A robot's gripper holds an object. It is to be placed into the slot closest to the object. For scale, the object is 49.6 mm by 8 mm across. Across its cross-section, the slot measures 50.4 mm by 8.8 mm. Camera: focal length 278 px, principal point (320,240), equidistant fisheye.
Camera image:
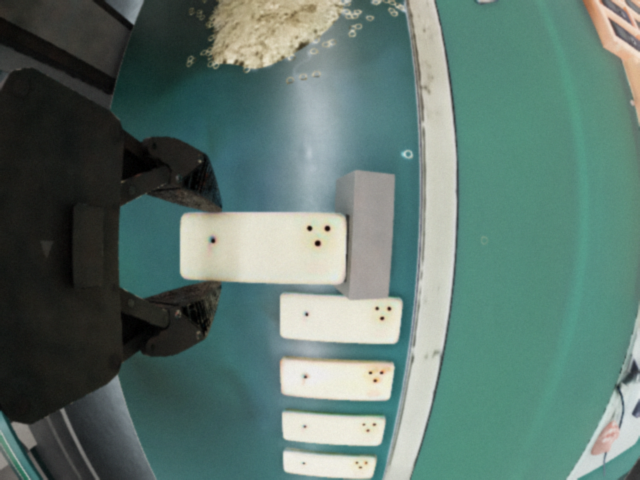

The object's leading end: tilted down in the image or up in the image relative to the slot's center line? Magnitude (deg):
0°
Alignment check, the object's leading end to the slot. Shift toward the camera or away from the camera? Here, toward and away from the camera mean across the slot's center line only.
Away
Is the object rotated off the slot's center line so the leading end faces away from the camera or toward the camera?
Toward
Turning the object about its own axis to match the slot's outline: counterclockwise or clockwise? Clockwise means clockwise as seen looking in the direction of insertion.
Clockwise
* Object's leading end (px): (345,248)
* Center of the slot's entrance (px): (346,249)
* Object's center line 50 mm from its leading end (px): (274,247)
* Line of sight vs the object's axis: 83°
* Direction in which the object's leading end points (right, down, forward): [1.00, 0.01, 0.02]
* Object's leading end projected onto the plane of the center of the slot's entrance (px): (349,248)
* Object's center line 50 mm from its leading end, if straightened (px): (273,247)
